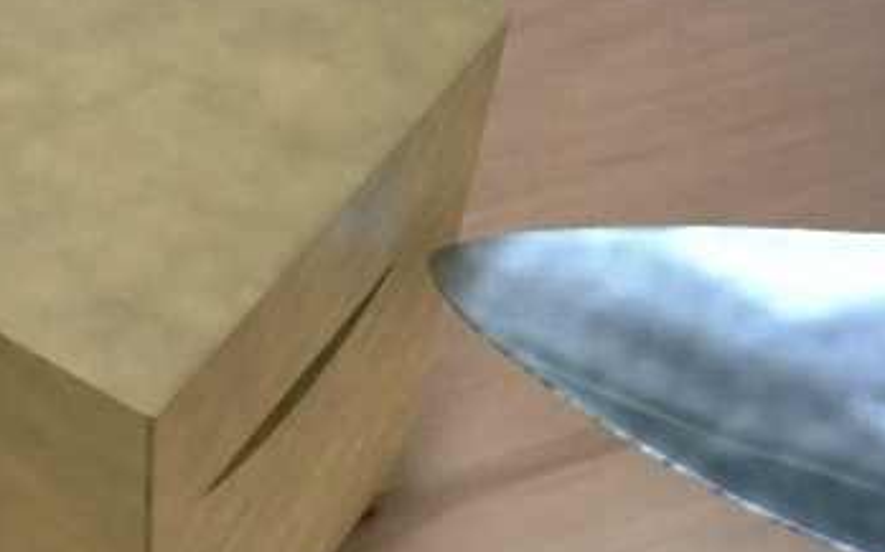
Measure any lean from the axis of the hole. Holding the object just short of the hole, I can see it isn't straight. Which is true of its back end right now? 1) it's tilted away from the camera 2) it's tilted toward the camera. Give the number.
2
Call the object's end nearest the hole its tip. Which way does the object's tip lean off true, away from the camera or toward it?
Away
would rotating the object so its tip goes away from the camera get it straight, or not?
no
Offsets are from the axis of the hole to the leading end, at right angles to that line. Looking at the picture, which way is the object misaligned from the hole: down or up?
Up
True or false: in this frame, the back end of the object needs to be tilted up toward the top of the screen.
False
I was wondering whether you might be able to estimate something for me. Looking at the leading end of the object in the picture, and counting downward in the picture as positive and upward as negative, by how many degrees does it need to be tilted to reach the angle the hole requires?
-7°
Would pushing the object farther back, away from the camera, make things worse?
Yes
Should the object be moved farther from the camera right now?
No
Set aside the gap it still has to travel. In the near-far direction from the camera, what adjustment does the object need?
Move it nearer the camera.
